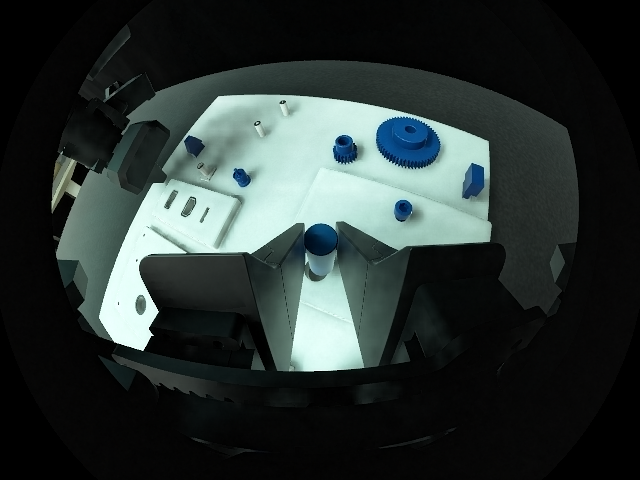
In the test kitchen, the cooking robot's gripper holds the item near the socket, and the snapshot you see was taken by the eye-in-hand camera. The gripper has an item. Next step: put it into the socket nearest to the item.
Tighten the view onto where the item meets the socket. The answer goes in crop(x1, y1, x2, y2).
crop(270, 220, 370, 320)
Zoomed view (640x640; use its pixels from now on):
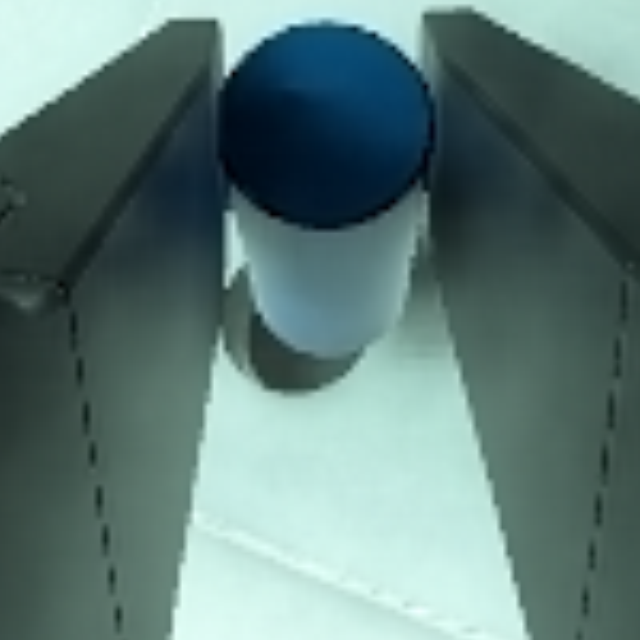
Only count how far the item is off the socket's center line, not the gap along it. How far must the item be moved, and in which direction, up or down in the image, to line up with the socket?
2 mm down
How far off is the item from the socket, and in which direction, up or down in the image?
2 mm up
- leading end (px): [330, 282]
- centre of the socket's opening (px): [295, 316]
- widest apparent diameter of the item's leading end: 153 px
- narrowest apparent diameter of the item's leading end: 147 px
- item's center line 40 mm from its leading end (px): [326, 160]
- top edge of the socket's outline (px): [295, 241]
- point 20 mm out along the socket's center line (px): [257, 274]
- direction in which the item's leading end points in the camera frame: [0.01, 0.33, 0.94]
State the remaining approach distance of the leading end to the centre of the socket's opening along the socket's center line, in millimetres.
Can't tell exactly from this far: about 5 to 22 mm. A closer look would help.
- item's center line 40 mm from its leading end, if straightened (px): [247, 166]
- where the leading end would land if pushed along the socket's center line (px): [341, 298]
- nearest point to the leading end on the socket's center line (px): [281, 301]
